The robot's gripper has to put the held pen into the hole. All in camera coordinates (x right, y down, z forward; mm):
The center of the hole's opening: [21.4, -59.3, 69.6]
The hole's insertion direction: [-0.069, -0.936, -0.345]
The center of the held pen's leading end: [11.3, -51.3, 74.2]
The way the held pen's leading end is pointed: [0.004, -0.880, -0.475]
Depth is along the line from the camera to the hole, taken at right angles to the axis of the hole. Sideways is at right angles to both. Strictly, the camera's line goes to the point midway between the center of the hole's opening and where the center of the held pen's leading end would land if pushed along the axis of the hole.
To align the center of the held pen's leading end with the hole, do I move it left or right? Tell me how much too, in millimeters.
Right, 10.8 mm

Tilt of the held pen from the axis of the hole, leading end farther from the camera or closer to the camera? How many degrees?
Closer, 7 degrees

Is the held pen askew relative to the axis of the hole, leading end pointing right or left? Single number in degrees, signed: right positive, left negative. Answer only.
6
